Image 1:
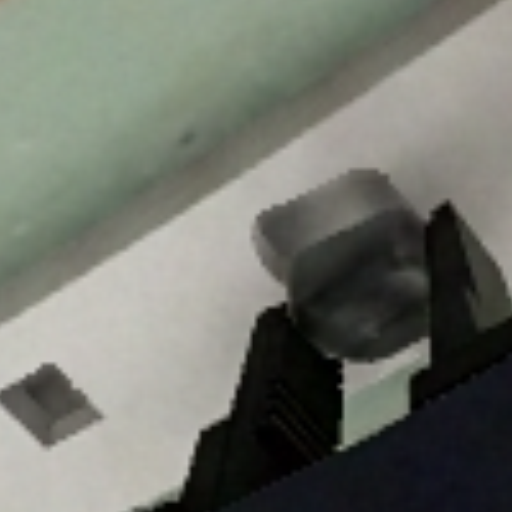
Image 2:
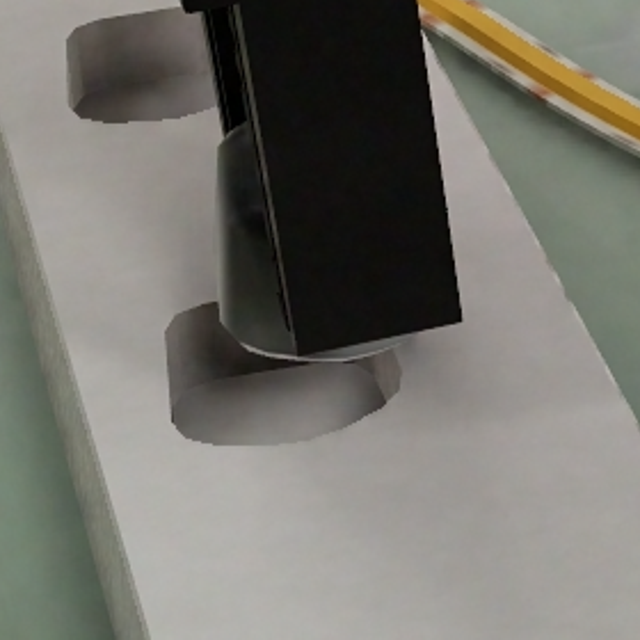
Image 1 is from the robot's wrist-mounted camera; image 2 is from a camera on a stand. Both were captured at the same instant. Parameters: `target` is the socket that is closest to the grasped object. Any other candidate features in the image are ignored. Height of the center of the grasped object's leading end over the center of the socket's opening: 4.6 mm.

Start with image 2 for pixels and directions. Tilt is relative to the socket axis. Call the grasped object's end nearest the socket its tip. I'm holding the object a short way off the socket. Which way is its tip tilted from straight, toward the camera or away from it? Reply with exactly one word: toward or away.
toward
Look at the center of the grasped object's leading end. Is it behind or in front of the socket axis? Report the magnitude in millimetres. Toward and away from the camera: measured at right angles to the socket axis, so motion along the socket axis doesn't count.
behind, 3.4 mm
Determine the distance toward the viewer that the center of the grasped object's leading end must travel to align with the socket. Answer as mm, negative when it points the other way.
3.4
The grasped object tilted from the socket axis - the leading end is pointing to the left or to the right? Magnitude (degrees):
left, 8.0°
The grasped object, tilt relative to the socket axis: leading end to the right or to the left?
left
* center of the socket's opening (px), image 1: [336, 237]
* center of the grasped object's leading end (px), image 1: [366, 263]
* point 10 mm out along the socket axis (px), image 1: [336, 267]
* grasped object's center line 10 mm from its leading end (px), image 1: [373, 300]
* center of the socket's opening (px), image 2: [275, 366]
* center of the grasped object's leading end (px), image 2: [316, 304]
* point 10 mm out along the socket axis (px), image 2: [267, 277]
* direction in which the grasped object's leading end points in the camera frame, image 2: [-0.02, 0.92, 0.40]
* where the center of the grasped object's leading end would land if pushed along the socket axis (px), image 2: [320, 344]
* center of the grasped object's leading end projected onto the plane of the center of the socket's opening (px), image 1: [365, 249]
